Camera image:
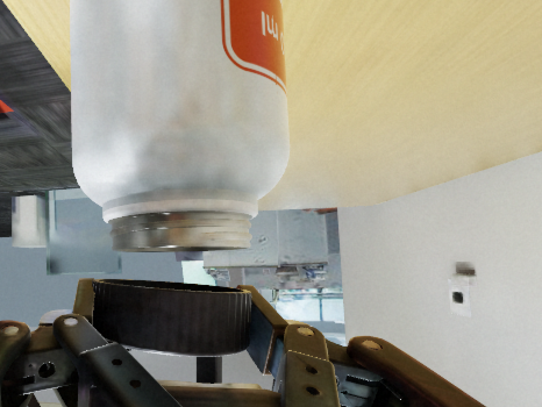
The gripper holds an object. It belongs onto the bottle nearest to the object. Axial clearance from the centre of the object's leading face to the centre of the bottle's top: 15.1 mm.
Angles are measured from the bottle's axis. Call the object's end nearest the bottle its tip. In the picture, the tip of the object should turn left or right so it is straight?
left
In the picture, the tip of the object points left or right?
right
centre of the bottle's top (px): [178, 249]
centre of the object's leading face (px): [169, 284]
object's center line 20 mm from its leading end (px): [166, 330]
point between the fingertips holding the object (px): [161, 294]
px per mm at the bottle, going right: 2.4
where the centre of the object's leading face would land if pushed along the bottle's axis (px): [168, 250]
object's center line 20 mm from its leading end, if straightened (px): [170, 330]
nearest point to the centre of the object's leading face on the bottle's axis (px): [179, 285]
